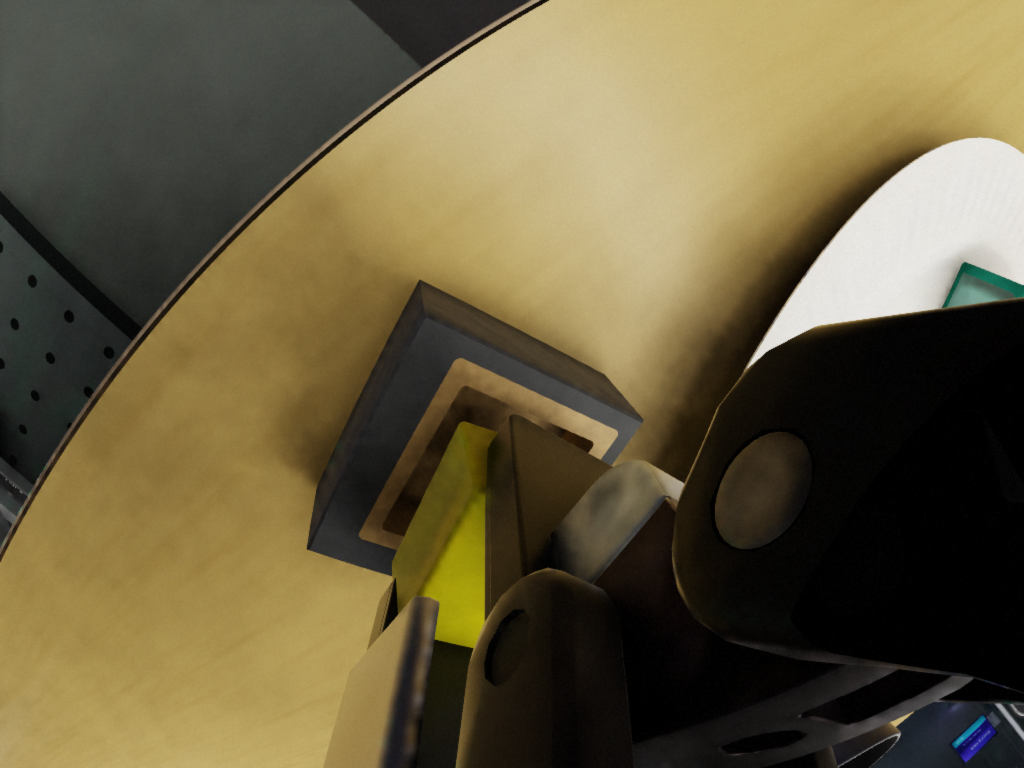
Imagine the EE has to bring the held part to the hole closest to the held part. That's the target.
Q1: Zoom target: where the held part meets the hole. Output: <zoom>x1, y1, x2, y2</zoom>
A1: <zoom>330, 290, 690, 650</zoom>
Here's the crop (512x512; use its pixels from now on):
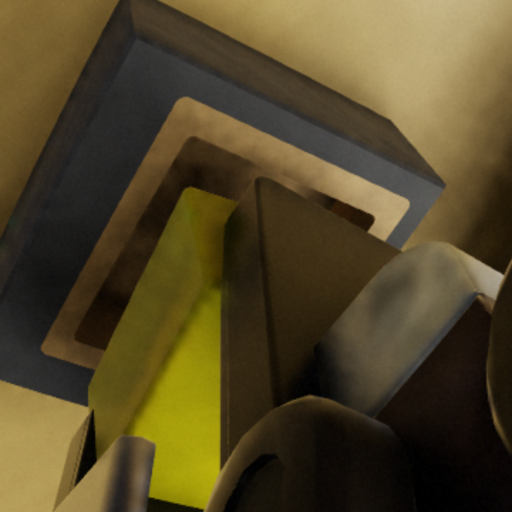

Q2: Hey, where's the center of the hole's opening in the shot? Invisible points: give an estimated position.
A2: (222, 281)

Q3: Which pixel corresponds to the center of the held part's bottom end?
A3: (232, 321)

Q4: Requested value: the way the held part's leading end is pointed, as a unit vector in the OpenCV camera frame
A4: [-0.20, -0.43, 0.88]

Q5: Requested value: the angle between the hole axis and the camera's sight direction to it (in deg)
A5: 38.4

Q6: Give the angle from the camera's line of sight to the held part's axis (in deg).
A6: 41.8

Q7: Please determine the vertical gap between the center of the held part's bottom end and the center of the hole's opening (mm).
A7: 5

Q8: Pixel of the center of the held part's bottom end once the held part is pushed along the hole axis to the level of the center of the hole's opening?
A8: (224, 293)

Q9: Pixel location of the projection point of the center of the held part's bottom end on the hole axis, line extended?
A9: (229, 309)

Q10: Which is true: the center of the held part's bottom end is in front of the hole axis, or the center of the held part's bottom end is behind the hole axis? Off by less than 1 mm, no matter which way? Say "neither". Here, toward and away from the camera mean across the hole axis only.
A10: Behind

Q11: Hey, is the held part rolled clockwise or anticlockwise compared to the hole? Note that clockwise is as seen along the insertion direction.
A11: Anticlockwise

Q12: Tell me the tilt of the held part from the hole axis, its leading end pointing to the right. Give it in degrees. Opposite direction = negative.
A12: 0.2
